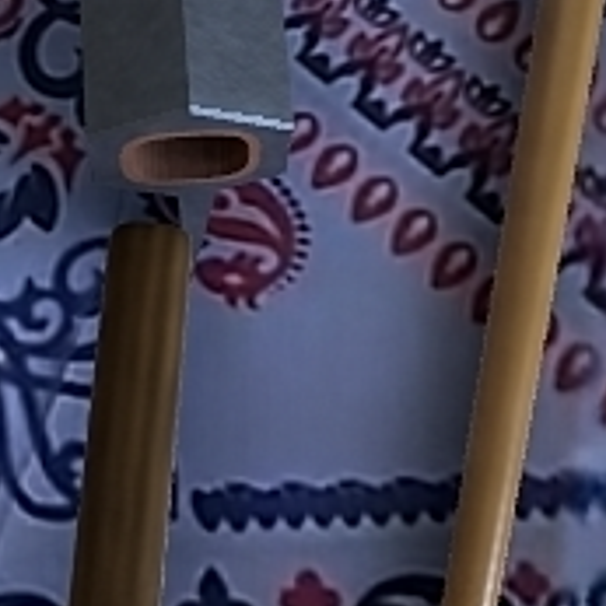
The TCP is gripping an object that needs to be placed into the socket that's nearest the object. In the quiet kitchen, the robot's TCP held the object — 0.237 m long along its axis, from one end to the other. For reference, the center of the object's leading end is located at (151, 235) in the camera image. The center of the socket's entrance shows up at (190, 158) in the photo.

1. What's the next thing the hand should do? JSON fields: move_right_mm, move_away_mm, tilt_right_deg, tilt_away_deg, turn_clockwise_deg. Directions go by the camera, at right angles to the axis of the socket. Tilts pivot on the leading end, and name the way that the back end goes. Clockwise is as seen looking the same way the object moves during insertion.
{"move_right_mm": 3.6, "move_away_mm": -8.4, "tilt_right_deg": 8, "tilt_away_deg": 4, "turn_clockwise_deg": 0}
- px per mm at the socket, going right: 12.3
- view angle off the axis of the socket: 68 deg
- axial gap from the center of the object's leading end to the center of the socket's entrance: 3 mm
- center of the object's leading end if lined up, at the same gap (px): (193, 197)
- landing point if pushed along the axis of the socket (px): (149, 197)
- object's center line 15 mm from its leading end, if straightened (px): (162, 407)
